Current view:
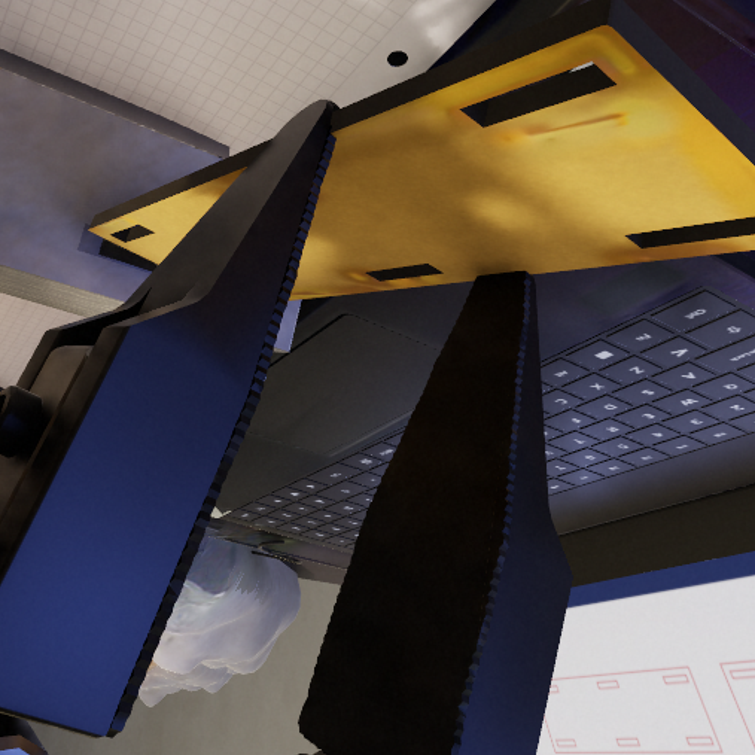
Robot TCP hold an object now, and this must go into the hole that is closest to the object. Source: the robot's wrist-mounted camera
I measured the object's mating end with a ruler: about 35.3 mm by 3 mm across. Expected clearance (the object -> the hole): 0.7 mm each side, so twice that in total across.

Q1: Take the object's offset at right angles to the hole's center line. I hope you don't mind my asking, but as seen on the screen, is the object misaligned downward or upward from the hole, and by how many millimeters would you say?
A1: Upward, 2.4 mm
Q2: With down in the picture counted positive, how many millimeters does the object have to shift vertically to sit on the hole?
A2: 2.4 mm
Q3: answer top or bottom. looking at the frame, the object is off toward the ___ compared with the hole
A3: top
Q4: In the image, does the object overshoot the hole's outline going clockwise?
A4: Yes.
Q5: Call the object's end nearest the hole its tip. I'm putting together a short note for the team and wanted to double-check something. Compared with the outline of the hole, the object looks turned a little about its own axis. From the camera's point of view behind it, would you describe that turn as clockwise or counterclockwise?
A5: Clockwise
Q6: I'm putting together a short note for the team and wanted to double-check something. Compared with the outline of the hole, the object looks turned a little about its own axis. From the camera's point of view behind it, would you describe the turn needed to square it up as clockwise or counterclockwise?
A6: Counterclockwise
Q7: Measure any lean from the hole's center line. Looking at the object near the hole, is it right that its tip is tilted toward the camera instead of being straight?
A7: Yes
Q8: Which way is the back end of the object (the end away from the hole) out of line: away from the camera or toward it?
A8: Away from the camera
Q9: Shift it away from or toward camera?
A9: Away
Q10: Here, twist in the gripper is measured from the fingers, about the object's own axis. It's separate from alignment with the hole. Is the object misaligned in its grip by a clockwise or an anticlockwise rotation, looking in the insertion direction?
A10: Anticlockwise
